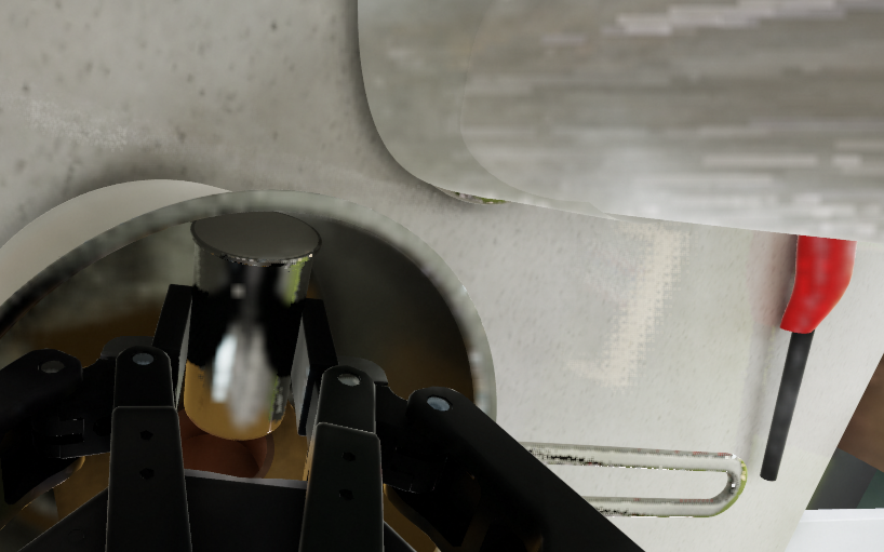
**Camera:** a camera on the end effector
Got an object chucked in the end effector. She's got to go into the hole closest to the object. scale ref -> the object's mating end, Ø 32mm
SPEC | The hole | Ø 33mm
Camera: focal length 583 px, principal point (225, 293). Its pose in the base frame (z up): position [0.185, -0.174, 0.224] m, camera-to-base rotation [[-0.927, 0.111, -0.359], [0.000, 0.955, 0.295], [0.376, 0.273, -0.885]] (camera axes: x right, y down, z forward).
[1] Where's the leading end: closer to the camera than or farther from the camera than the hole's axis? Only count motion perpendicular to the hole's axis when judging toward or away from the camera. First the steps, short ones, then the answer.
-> Leading end at (234, 406), hole at (214, 443)
Gap along the axis ≈ 8.9 mm
Pushed straight in, it lands at (232, 423)
Its miss has a component of 21.7 px farther from the camera
Scale that way ≈ 2.62 px/mm
Offset = 21.7 / 2.62 = 8.3 mm
Final answer: Farther

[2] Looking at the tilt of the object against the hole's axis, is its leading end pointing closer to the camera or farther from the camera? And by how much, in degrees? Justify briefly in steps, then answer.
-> Leading end at (234, 406)
50 mm back along its center line: (252, 265)
If it were straight, that would be at (248, 286)
The difference has a component of 25.1 px farther from the camera
At about 2.39 px/mm, that's 25.1 / 2.39 = 10.5 mm
Its back end leans asin(10.5 / 50) = 12° that way, so its leading end points closer to the camera
Final answer: Closer, 12 degrees

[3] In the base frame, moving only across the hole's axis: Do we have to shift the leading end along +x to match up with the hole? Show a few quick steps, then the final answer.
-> Move right ≈ -4.8 mm, along [-0.90, 0.10, 0.42]
Move farther from the camera ≈ -8.3 mm, along [-0.42, -0.41, -0.81]
x: -4.8 × -0.9 + -8.3 × -0.42 = 7.8 mm
Final answer: Yes

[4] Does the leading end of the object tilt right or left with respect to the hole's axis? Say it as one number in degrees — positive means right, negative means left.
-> 0

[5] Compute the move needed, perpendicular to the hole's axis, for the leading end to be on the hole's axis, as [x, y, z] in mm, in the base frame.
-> [7.9, 2.9, 4.7]

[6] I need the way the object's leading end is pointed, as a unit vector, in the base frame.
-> [0.01, 0.97, -0.23]
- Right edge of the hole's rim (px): (266, 449)
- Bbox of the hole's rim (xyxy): [162, 401, 266, 490]
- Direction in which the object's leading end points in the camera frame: [-0.09, 0.87, 0.49]
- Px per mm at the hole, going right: 3.2
